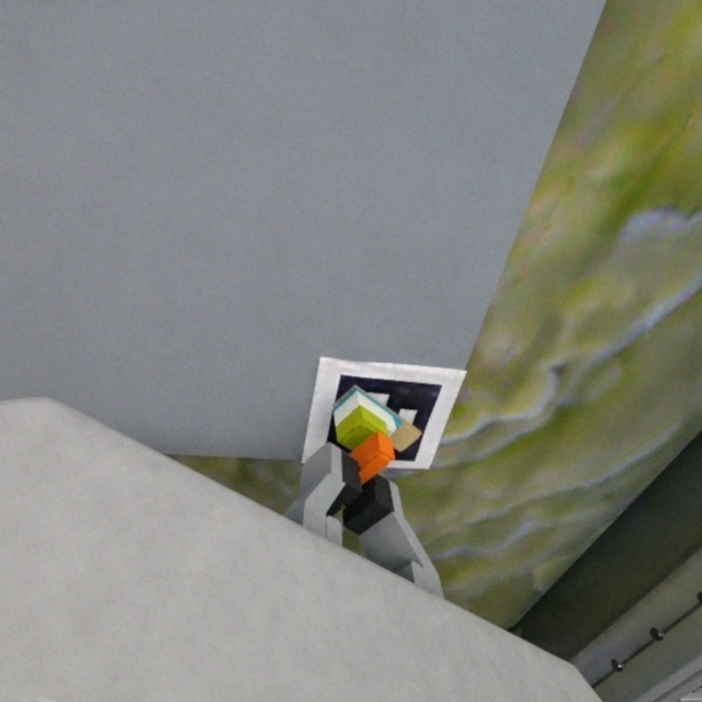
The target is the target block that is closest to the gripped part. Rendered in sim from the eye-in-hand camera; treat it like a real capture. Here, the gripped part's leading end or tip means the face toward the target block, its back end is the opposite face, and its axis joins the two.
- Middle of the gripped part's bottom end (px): [357, 457]
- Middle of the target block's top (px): [364, 441]
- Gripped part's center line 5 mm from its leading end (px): [357, 466]
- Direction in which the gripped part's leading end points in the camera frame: [-0.02, -0.51, 0.86]
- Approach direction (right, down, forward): [-0.12, -0.48, 0.87]
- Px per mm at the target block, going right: 2.4
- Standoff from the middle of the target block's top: 5.9 mm
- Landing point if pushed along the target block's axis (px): [355, 447]
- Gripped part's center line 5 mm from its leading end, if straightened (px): [359, 466]
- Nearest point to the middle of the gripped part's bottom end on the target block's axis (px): [366, 452]
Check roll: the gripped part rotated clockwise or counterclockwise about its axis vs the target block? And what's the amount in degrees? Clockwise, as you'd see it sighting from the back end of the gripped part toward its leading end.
1 degree counterclockwise
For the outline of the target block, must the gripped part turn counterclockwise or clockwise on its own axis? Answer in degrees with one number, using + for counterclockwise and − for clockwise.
-1
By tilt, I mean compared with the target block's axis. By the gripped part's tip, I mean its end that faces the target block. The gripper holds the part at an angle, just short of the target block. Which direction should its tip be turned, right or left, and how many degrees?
Left, 6 degrees
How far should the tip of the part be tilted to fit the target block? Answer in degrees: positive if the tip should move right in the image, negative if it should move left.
-6°
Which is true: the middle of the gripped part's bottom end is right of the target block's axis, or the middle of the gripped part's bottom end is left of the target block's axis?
Left
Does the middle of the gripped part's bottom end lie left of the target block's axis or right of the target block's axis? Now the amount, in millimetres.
3.9 mm left
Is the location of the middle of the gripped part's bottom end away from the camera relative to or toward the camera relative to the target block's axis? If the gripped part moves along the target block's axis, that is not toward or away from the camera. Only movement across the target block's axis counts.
Away
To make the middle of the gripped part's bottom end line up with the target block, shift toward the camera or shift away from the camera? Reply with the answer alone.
Toward
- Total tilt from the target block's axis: 6 degrees
